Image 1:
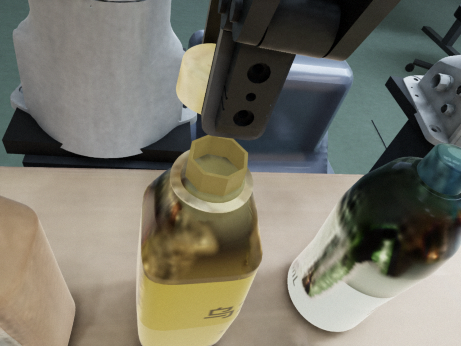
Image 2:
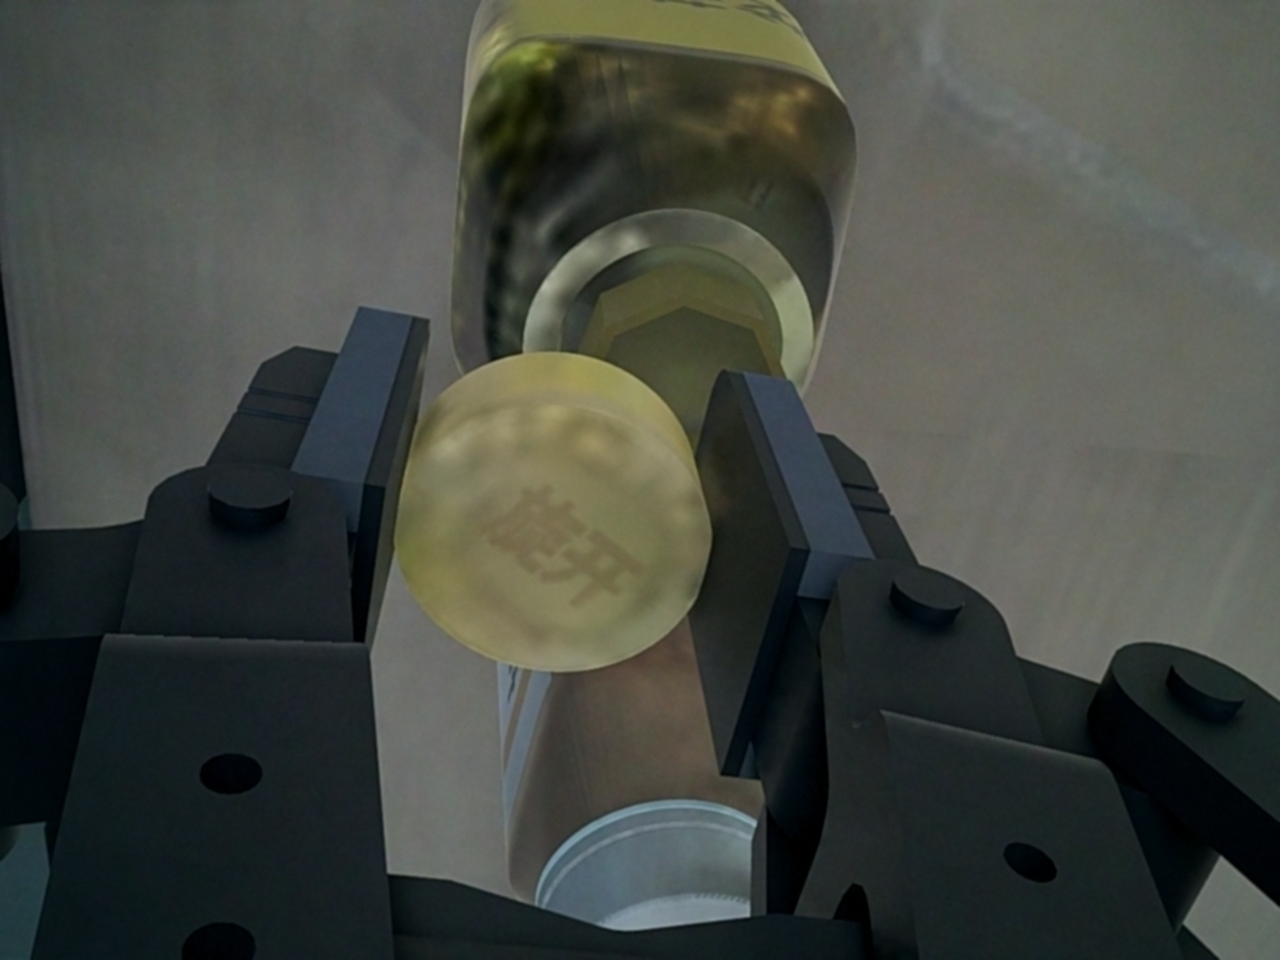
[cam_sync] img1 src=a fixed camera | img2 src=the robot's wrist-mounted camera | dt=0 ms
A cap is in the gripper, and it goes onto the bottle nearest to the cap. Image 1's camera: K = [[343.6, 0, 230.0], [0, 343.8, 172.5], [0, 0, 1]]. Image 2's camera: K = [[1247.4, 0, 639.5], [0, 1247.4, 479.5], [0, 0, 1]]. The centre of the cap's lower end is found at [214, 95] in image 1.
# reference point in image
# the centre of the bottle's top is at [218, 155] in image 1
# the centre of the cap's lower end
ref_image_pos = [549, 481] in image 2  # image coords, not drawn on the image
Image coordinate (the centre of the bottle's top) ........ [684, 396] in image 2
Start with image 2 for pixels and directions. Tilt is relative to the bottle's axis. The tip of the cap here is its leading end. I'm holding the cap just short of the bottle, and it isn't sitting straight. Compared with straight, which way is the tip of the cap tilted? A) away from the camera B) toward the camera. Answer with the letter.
A
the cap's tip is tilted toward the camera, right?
no
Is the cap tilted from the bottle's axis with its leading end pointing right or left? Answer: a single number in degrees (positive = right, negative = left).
+0.8
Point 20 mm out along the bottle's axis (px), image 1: [229, 115]
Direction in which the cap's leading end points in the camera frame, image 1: [-0.23, 0.67, 0.70]
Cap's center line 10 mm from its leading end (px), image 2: [548, 529]
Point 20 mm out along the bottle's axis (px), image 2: [703, 482]
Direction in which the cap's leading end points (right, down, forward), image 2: [-0.05, -0.46, 0.88]
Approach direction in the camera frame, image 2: [-0.07, -0.49, 0.87]
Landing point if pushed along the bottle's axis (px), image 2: [548, 408]
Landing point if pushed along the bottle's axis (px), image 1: [207, 128]
